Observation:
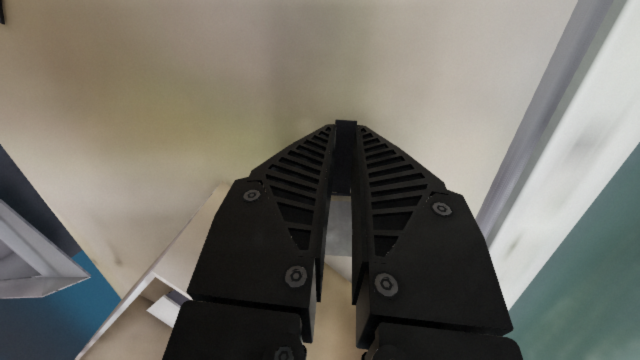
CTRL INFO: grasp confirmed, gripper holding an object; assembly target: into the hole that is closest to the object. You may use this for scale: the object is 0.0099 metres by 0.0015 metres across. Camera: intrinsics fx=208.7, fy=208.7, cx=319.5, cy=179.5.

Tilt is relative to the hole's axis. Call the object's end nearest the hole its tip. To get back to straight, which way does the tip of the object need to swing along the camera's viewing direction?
Away from the camera
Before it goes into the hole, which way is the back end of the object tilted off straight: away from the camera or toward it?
The back end is tilted 3.6° away from the camera.
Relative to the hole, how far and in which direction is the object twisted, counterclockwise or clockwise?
It's twisted 10.7° clockwise.
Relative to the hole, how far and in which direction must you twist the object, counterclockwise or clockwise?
Twist it 10.7° counterclockwise.
